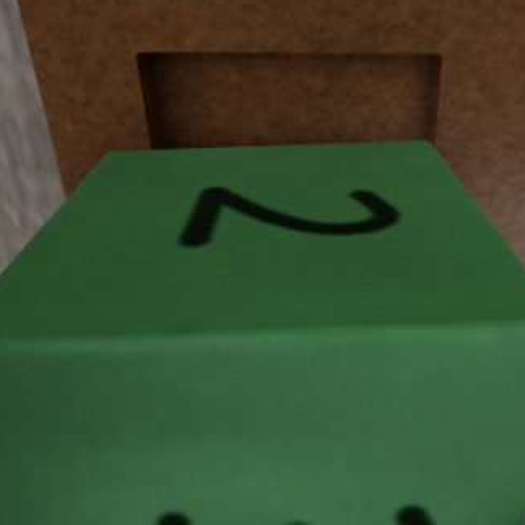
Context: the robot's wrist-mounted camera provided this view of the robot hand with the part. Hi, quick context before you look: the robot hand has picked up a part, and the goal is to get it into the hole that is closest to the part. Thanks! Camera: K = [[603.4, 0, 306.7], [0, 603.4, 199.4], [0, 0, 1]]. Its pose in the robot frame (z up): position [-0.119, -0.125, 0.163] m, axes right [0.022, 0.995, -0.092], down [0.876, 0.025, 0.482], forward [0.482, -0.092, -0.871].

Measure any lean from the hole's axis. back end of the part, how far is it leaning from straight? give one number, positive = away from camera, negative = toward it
-8°
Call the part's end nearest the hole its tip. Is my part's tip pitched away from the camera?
Yes.
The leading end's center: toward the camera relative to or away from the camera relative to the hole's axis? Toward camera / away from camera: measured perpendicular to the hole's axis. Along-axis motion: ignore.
away
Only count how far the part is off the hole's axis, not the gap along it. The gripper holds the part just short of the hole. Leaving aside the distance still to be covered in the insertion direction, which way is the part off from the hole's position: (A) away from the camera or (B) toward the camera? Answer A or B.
A
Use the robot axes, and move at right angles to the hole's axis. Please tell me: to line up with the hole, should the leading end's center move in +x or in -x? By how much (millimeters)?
-x, 11 mm
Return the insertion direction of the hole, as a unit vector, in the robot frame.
[0.00, 0.00, -1.00]
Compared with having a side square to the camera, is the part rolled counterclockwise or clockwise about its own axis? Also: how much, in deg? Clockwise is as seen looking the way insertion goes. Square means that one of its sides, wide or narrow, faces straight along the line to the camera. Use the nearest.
counterclockwise, 4 degrees
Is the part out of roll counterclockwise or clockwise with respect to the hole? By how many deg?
0 degrees
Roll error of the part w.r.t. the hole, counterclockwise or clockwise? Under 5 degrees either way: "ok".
ok
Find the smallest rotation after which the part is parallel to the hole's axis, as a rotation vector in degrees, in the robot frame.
[7, 6, 0]
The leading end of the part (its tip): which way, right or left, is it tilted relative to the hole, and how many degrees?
Left, 6°
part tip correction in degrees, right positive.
6
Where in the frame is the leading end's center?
(277, 284)
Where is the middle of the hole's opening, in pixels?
(290, 188)
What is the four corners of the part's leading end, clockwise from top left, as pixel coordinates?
(106, 149), (431, 138), (417, 395), (147, 406)
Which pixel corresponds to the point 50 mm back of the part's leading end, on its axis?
(272, 457)
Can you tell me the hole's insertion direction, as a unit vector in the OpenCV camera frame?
[0.09, -0.48, 0.87]
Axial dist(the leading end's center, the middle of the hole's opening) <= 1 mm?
no
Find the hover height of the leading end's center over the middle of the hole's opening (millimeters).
26 mm
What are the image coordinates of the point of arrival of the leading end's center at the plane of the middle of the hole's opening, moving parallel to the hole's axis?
(290, 224)
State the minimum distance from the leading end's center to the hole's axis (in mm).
11 mm
